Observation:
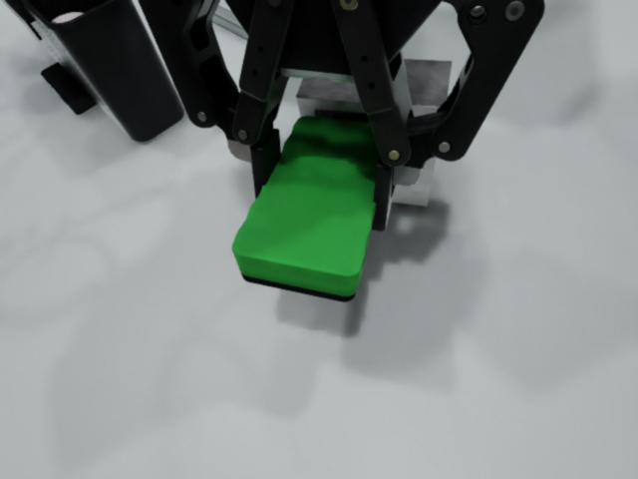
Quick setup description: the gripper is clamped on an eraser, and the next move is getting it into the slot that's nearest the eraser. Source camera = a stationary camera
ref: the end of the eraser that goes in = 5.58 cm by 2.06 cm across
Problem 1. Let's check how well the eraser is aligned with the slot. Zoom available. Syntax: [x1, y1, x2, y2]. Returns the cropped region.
[180, 0, 550, 370]
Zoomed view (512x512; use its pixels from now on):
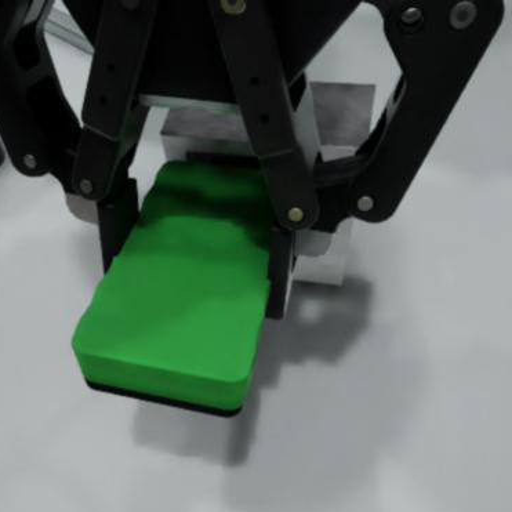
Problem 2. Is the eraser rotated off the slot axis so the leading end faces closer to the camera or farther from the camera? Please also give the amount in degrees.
Farther, 11°
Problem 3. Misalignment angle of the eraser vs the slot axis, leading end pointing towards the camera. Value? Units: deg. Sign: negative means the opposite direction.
-11
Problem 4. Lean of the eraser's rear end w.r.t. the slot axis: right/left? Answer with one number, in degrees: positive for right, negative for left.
-3
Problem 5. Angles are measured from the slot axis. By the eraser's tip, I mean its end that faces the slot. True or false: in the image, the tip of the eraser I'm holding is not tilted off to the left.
True
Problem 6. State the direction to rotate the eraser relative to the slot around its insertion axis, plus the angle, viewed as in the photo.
counterclockwise, 2°
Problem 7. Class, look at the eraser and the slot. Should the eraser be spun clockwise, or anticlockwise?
anticlockwise
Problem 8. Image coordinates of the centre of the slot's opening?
(262, 179)
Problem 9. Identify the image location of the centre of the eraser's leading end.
(229, 185)
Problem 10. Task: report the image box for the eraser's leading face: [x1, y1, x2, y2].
[170, 157, 291, 213]
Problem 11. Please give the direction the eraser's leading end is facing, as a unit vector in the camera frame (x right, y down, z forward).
[0.27, -0.75, 0.60]
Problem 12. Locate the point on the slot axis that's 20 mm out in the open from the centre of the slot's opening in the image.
(253, 215)
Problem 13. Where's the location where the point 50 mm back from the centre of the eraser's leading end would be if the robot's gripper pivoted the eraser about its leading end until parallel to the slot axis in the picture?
(201, 284)
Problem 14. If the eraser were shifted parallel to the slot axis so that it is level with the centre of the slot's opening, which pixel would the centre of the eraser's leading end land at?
(234, 170)
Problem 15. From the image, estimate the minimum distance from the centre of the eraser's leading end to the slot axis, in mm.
12.8 mm
